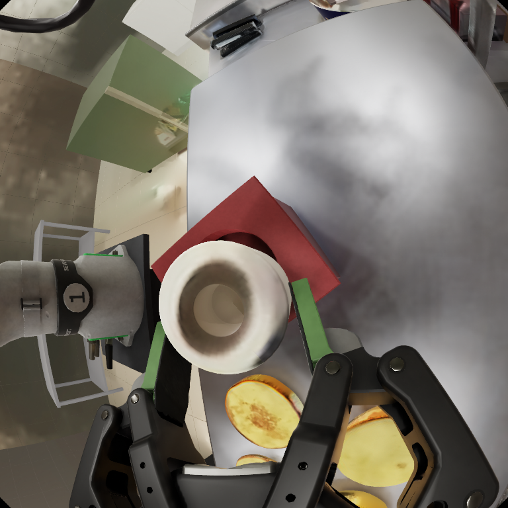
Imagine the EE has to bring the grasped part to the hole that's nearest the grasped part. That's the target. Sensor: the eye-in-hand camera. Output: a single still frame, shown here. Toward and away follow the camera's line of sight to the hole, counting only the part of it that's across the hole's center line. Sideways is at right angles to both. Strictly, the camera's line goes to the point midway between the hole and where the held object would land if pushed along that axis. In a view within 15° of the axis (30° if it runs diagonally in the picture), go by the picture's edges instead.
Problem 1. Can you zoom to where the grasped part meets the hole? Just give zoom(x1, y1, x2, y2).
zoom(130, 200, 330, 400)
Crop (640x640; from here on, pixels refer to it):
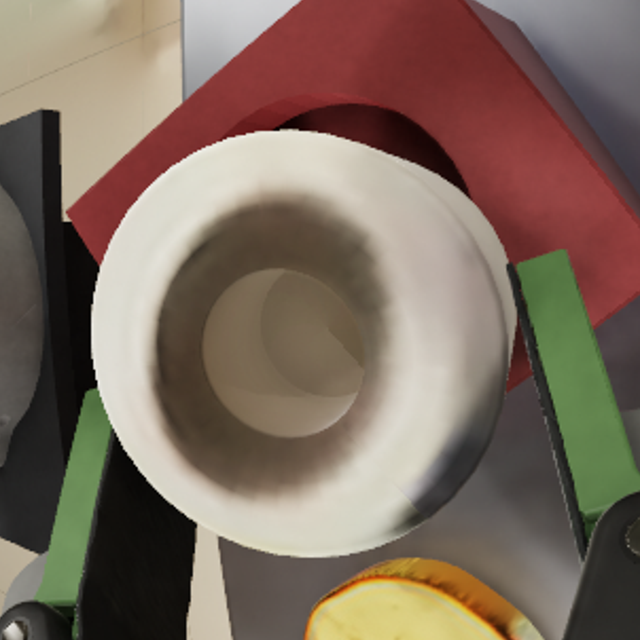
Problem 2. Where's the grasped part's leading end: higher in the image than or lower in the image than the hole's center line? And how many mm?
13.1 mm lower
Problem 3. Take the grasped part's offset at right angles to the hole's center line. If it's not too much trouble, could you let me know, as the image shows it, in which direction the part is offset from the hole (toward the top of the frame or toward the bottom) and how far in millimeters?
Toward the bottom of the frame, 13.1 mm
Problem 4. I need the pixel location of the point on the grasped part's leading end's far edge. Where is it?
(229, 364)
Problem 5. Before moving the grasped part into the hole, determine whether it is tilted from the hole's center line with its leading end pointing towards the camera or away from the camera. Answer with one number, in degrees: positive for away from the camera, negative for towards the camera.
1
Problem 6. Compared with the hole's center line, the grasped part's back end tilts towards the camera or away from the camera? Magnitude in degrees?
1 degree towards
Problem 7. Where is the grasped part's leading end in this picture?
(360, 309)
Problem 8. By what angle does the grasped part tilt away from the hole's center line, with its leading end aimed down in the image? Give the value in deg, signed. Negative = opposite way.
1
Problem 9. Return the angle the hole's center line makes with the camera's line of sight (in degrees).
17
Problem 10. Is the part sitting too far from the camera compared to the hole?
No
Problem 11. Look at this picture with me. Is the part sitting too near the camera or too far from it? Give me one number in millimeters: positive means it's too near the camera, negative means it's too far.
+3.4 mm
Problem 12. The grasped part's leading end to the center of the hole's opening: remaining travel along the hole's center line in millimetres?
4.0 mm
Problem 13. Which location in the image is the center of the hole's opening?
(321, 250)
